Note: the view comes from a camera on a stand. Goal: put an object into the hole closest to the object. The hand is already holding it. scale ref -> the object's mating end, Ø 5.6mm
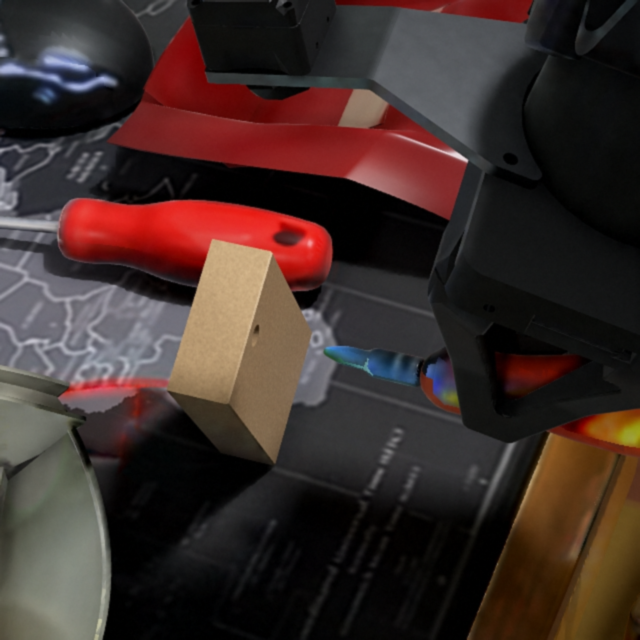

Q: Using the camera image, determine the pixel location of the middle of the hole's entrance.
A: (255, 335)

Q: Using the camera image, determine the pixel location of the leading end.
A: (323, 351)

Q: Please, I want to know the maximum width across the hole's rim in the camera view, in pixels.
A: 23 px

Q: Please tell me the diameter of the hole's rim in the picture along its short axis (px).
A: 6 px

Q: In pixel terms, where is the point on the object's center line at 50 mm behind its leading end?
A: (497, 380)

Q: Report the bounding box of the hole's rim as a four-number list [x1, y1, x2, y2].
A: [251, 324, 259, 346]

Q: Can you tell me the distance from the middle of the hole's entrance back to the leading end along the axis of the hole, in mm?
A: 20.3 mm

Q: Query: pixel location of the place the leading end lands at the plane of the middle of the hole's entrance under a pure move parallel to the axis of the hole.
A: (255, 335)

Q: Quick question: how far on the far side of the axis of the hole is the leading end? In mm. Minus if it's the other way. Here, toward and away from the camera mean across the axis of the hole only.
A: -0.3

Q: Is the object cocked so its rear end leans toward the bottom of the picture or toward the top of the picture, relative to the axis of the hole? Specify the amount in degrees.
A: Up, 2.7°

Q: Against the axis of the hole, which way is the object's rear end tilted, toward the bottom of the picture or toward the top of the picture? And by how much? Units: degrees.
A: Up, 2.7°

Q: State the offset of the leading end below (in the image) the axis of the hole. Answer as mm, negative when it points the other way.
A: 0.0

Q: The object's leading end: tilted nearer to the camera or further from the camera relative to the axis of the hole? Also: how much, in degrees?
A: Further, 7.1°

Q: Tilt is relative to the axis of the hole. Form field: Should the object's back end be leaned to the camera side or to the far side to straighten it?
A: The back end should be leaned 7.1° to the far side.
